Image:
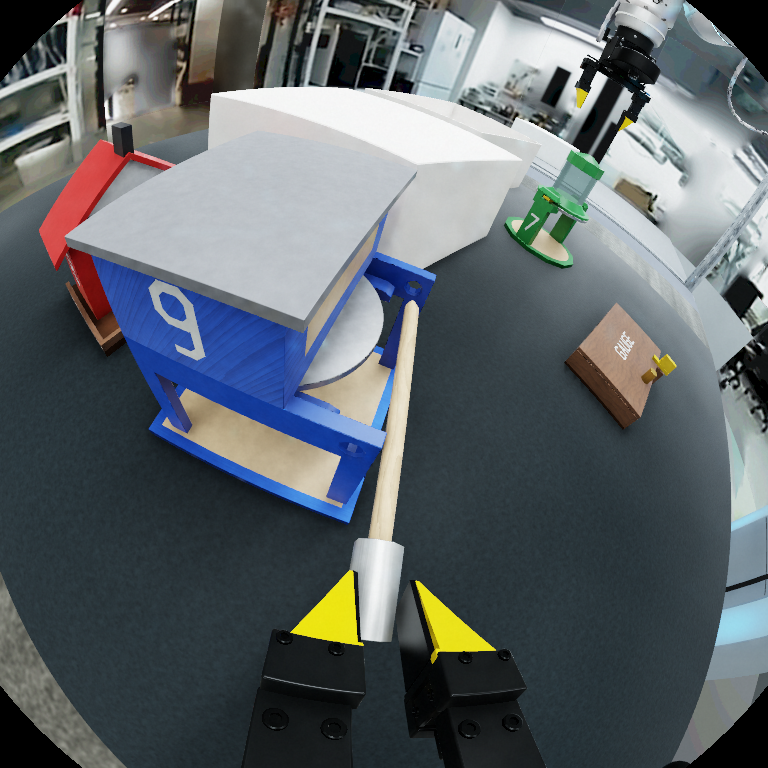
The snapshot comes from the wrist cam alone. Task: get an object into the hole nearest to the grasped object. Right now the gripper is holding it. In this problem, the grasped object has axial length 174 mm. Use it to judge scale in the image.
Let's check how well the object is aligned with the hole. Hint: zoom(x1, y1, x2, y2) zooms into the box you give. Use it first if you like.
zoom(370, 250, 470, 350)
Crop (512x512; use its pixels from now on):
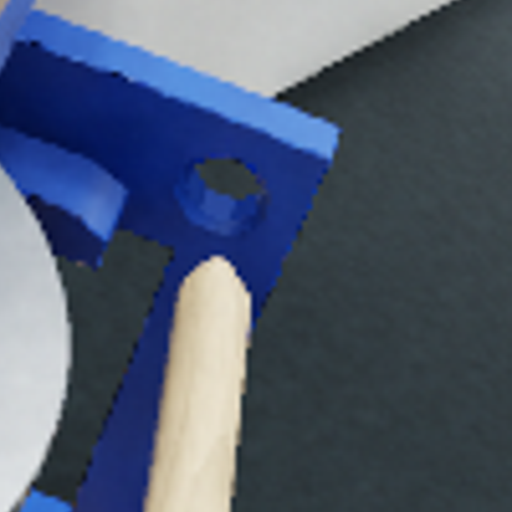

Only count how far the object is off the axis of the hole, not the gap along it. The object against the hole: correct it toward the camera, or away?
away

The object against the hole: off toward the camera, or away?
toward the camera

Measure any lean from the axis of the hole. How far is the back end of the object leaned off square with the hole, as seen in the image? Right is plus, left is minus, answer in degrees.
8°

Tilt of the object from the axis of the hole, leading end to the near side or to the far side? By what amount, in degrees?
3° to the far side

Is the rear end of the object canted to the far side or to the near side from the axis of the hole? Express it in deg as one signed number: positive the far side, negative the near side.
-3
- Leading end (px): (217, 269)
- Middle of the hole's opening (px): (223, 194)
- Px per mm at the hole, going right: 7.9
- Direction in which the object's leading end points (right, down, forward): [0.14, -0.77, 0.62]
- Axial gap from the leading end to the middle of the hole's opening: 19 mm
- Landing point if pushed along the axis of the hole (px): (249, 181)
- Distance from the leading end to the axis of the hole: 4 mm
